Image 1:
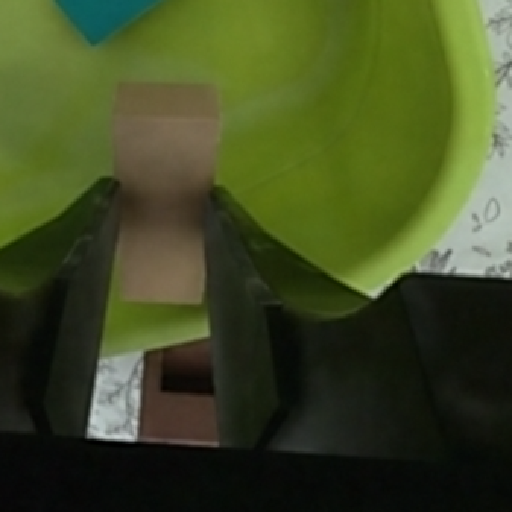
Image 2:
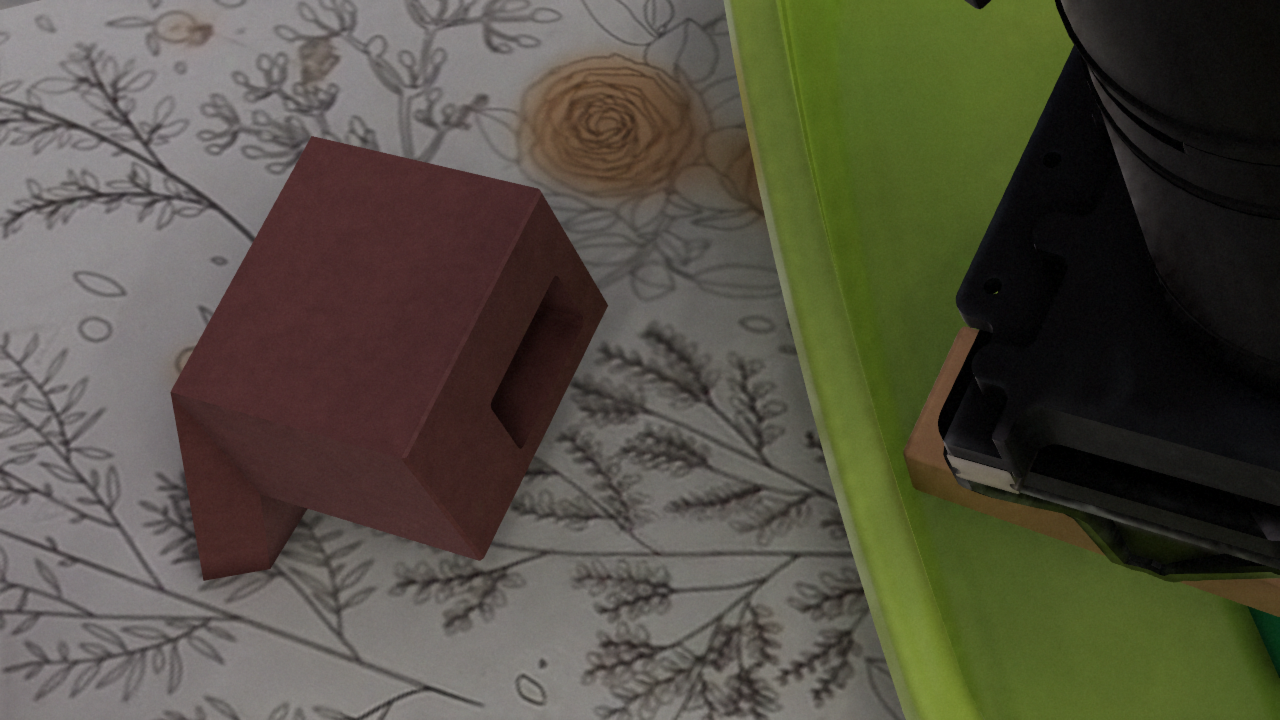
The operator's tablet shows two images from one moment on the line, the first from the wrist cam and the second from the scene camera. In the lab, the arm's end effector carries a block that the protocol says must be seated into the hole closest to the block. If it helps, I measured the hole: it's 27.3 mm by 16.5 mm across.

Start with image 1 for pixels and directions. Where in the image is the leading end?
[161, 283]

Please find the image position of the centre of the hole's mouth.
[192, 372]

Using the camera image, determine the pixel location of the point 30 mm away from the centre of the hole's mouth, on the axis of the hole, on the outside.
[193, 342]

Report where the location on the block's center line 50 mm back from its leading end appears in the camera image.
[164, 173]

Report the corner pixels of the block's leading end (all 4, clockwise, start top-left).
[123, 262], [200, 265], [201, 305], [119, 301]

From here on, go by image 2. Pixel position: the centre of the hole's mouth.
[538, 362]

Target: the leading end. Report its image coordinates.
[935, 406]

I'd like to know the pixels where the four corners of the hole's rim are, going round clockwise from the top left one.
[555, 272], [585, 321], [520, 451], [489, 405]

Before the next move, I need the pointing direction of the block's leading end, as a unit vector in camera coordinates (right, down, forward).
[-0.88, -0.31, 0.36]

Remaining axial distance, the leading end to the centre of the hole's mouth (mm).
71 mm

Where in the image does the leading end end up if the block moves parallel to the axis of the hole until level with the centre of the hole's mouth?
[568, 313]

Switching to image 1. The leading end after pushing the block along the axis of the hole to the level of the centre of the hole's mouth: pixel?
[164, 366]

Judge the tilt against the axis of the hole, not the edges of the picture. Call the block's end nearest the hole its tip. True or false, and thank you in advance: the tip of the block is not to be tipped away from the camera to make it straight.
False

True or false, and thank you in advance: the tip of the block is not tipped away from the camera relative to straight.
True

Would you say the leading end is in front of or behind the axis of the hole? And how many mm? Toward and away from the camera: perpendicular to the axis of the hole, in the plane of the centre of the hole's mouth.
Behind, 2 mm

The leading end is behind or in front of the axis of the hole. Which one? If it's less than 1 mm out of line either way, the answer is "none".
Behind

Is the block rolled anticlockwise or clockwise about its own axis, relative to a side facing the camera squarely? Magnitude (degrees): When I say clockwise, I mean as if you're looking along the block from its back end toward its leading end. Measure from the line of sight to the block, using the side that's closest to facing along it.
0 degrees
